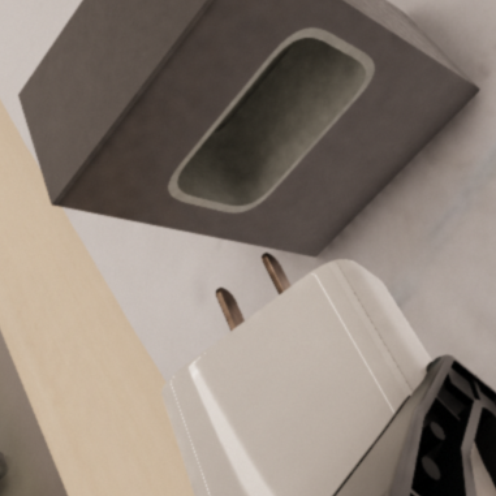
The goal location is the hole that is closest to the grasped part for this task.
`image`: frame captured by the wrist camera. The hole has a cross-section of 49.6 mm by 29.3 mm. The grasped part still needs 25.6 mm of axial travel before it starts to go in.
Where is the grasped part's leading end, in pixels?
[244, 272]

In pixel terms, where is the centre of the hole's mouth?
[272, 129]

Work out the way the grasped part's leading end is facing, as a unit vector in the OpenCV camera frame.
[-0.39, -0.65, 0.65]

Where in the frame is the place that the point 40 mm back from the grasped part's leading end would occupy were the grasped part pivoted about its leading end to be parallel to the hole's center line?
[330, 443]

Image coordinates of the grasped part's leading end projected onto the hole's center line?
[322, 207]

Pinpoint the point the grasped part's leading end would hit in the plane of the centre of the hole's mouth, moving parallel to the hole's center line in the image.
[202, 189]

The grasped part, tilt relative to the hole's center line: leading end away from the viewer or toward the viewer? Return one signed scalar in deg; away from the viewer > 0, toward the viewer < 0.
1

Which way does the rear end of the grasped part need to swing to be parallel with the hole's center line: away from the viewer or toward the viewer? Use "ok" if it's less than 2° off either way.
ok

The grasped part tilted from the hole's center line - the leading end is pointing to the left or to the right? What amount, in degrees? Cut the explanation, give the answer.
Right, 1°

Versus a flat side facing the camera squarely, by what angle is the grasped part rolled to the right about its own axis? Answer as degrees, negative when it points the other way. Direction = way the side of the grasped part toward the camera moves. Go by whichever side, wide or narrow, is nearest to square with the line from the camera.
-21

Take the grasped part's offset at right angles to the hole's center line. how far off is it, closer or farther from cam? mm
farther, 7 mm

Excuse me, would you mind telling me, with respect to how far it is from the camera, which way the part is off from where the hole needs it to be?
Too far from the camera

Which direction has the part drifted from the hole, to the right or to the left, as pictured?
It has drifted to the left.

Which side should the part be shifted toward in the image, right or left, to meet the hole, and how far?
Right, 22 mm

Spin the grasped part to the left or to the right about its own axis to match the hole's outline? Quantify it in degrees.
Left, 15°
